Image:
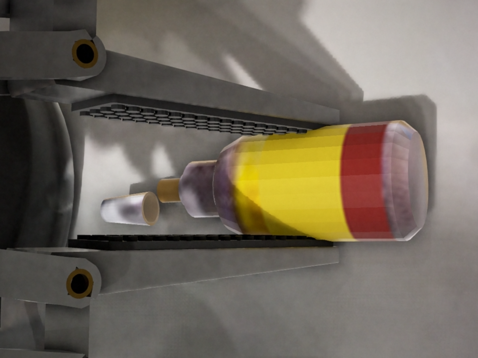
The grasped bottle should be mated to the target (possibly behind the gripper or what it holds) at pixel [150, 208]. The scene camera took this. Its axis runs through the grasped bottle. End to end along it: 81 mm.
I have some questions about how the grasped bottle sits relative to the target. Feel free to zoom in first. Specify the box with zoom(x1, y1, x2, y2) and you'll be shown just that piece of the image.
zoom(110, 120, 260, 270)
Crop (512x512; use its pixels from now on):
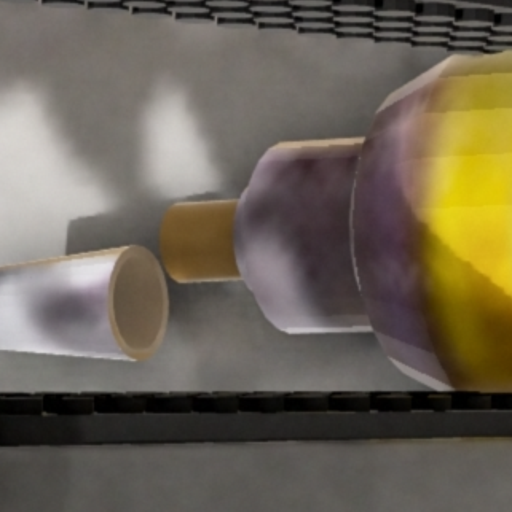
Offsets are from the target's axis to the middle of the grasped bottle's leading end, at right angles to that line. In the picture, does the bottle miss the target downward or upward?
It misses upward in the picture.
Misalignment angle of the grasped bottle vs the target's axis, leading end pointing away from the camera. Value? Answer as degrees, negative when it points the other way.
1
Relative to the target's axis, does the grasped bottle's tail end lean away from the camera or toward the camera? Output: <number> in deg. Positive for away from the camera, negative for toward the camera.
-1
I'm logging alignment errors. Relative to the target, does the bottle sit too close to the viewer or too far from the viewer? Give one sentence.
It sits too far from the viewer.
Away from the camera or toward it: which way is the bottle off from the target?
away
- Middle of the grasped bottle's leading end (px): (180, 242)
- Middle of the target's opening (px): (138, 303)
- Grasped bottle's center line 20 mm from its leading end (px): (371, 234)
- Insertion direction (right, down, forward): [-0.91, 0.05, 0.41]
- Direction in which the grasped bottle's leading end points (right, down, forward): [-0.90, 0.04, 0.43]
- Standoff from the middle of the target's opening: 2.7 mm
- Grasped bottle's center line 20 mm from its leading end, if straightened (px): (374, 233)
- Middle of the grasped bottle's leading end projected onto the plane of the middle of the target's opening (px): (155, 243)
